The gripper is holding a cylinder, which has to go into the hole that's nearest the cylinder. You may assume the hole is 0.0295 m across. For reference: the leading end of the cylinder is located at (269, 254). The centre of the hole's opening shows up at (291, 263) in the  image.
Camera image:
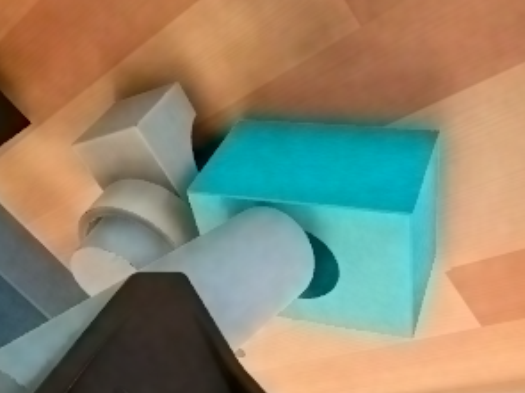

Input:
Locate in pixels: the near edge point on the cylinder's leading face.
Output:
(291, 217)
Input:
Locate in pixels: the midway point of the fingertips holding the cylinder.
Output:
(131, 323)
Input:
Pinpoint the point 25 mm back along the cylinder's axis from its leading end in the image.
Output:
(220, 289)
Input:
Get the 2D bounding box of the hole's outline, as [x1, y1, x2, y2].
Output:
[245, 224, 339, 298]
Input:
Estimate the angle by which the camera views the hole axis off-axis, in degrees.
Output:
48°
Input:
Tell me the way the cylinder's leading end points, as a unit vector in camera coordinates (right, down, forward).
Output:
[0.48, -0.38, 0.79]
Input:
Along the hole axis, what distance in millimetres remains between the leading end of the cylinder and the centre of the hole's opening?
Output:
5.1 mm
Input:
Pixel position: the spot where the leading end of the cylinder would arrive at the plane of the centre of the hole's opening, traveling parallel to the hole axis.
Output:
(276, 242)
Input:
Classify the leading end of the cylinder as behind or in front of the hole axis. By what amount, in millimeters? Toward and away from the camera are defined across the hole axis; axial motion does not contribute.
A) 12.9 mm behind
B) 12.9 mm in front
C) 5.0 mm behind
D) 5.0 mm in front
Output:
D
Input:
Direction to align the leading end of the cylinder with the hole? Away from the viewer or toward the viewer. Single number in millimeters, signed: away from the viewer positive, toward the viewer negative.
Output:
+5.0
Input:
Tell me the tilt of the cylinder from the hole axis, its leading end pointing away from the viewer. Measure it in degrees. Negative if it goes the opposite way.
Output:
+14
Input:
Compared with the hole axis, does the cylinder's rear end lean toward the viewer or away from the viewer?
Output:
toward
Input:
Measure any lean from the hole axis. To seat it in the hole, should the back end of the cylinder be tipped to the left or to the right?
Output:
right
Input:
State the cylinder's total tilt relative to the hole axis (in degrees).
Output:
21°
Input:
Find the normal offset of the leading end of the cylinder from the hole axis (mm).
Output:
8.5 mm
